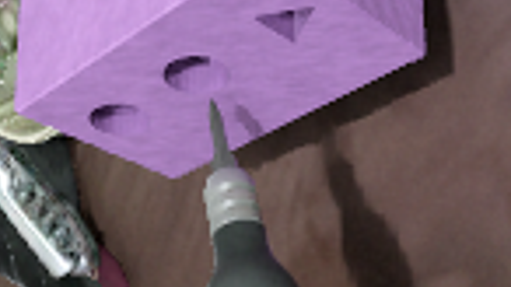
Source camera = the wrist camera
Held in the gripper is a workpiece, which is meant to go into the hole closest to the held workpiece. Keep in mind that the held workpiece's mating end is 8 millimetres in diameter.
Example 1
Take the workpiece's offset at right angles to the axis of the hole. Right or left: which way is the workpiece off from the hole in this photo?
It's off to the right.
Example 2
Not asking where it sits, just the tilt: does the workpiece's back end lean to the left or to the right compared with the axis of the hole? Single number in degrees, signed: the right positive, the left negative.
9
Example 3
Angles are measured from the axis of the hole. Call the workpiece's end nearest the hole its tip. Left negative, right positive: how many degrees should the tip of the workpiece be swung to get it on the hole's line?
9°
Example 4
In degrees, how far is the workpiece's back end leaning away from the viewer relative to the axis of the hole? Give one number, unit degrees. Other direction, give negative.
-10
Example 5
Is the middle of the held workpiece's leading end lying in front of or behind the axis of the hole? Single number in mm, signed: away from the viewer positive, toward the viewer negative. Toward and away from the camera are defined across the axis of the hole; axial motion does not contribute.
-1
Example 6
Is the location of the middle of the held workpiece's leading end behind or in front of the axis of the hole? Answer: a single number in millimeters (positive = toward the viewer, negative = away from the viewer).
1
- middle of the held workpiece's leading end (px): (212, 100)
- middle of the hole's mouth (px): (196, 75)
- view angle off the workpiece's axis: 50°
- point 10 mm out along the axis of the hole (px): (196, 133)
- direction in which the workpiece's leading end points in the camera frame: [-0.17, -0.90, 0.39]
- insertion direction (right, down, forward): [-0.01, -0.97, 0.23]
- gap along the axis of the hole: 5 mm
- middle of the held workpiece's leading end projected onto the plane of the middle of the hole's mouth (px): (212, 73)
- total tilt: 14°
